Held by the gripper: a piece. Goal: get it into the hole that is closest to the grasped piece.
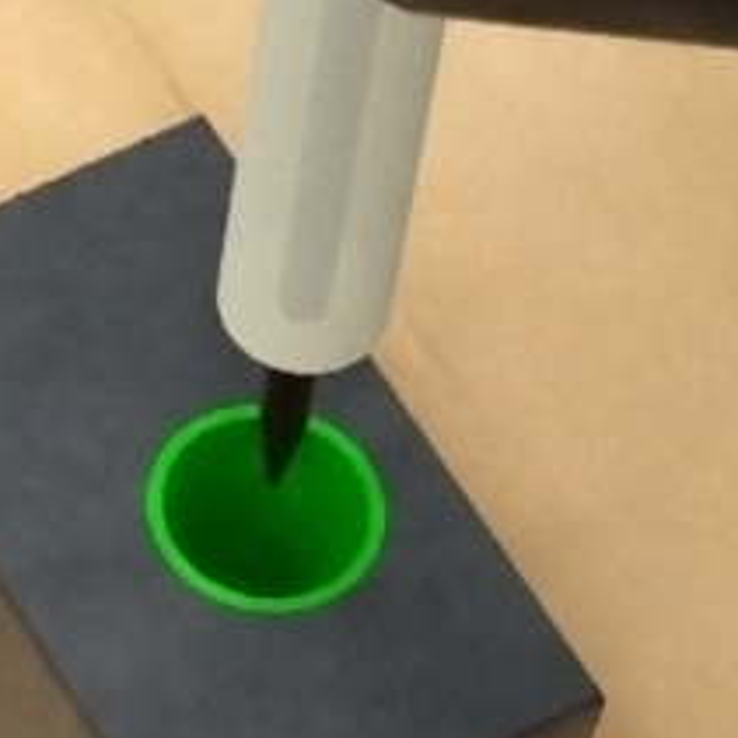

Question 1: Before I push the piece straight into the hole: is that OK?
No. Tilt the piece's back end 3° right, pivoting on its leading end. Then guide it straight in.
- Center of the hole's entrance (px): (266, 507)
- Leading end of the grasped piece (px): (273, 479)
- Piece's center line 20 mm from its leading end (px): (311, 254)
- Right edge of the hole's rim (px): (368, 534)
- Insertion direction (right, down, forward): [-0.07, 0.50, 0.87]
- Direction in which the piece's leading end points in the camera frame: [-0.02, 0.52, 0.85]
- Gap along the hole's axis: 0.002 m
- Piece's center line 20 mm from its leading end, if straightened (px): (330, 263)
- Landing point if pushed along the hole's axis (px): (267, 502)
